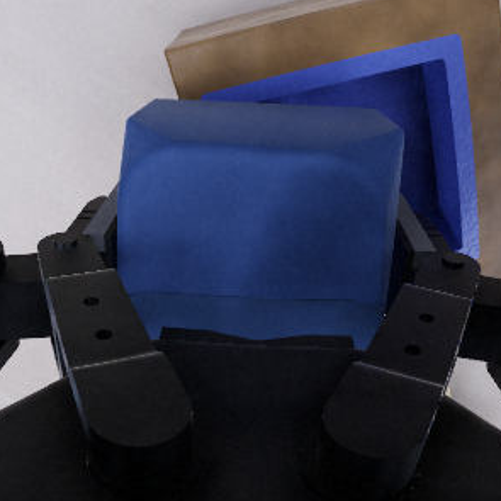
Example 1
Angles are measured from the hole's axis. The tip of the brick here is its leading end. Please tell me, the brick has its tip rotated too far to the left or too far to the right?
Too far to the left.
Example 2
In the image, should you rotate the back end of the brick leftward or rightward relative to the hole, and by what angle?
Leftward, 2.1°
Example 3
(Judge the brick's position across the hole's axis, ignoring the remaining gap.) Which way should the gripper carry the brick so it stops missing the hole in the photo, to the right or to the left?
It should carry it to the right.
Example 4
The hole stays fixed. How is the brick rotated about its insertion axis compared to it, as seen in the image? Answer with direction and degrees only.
clockwise 17.1 degrees
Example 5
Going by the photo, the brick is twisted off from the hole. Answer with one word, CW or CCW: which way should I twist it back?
CCW
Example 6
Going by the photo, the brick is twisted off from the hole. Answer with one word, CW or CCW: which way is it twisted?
CW
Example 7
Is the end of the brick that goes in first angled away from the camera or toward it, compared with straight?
away
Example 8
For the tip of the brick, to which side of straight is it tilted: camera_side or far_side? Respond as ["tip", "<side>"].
["tip", "far_side"]
